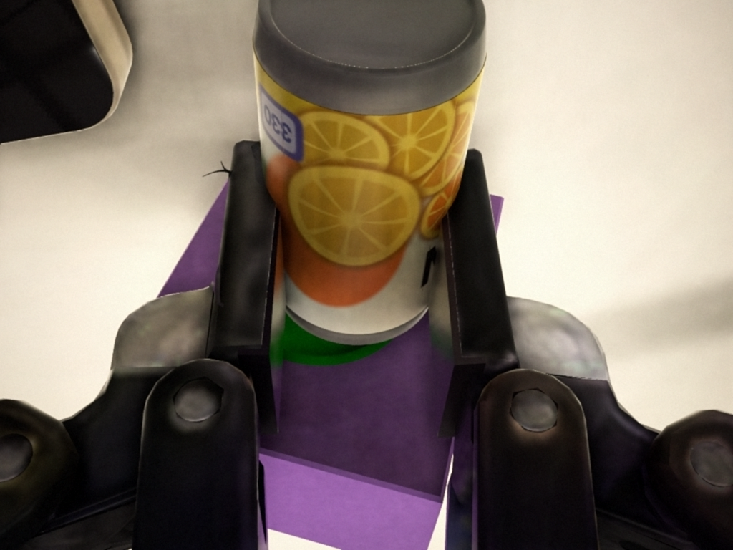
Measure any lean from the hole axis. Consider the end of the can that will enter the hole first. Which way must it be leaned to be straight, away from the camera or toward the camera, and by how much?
Toward the camera, 4°
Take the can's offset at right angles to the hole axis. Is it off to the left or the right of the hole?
right
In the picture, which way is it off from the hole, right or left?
right
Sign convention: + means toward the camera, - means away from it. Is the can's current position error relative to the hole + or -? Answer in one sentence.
The error is +.
